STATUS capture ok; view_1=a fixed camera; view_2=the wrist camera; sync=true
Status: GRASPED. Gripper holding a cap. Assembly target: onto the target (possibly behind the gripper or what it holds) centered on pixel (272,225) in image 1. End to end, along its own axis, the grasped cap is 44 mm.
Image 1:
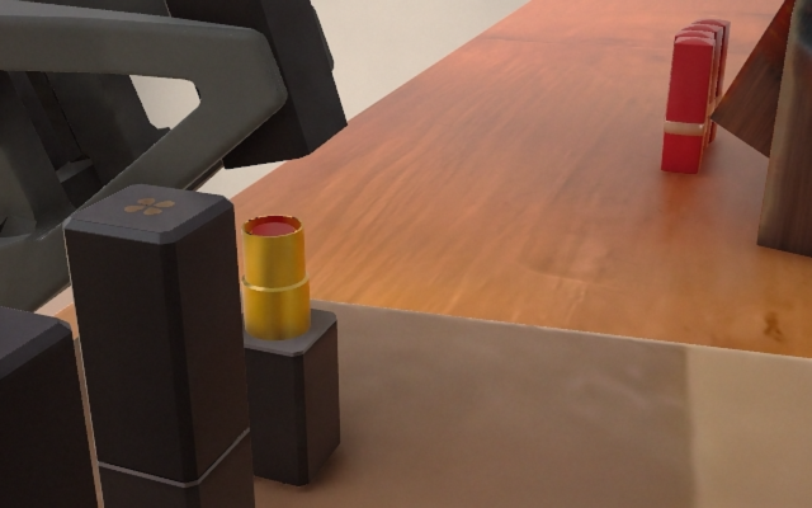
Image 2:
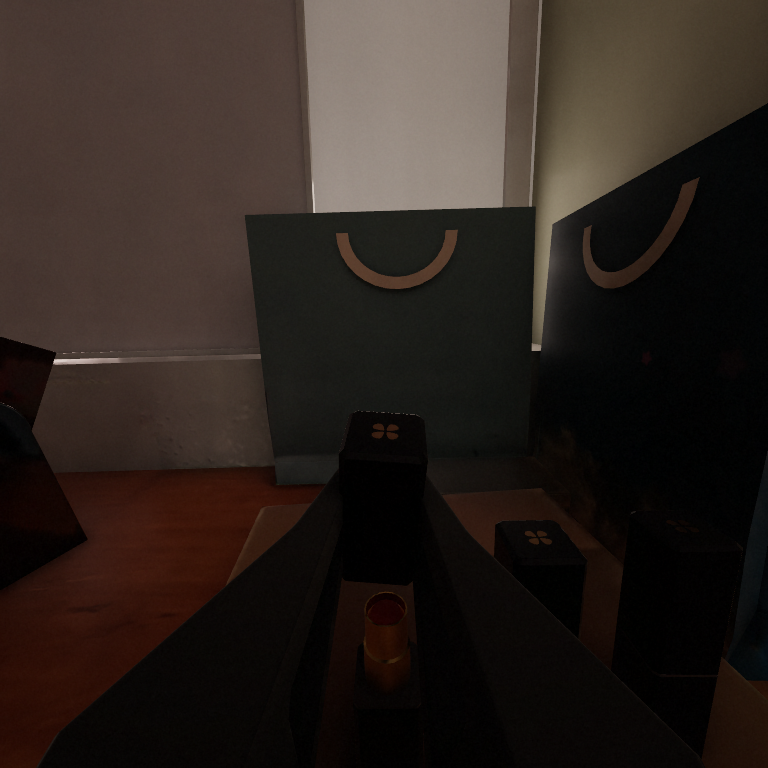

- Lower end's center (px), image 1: (286, 146)
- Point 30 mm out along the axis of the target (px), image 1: (265, 85)
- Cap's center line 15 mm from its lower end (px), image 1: (263, 75)
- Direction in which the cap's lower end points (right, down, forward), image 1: [0.27, 0.90, 0.36]
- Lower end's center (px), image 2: (378, 551)
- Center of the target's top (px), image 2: (385, 608)
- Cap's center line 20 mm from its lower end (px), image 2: (381, 502)
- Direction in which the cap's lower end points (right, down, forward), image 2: [-0.05, 0.89, 0.44]
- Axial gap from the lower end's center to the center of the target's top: 17.3 mm
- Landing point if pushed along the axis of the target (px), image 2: (380, 599)
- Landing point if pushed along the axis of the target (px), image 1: (290, 224)

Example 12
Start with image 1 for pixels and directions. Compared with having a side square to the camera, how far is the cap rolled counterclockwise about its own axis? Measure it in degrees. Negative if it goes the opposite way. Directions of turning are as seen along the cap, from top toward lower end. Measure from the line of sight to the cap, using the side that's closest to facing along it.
-34

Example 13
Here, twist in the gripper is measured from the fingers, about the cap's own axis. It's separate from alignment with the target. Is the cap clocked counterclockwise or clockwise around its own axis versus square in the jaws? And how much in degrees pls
2° clockwise

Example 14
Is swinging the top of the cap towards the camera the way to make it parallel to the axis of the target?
Yes

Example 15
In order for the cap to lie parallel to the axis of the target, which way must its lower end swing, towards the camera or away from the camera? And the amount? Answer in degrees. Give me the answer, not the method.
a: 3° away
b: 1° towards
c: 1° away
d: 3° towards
a

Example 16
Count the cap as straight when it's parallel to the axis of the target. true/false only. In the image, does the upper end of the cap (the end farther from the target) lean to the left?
true
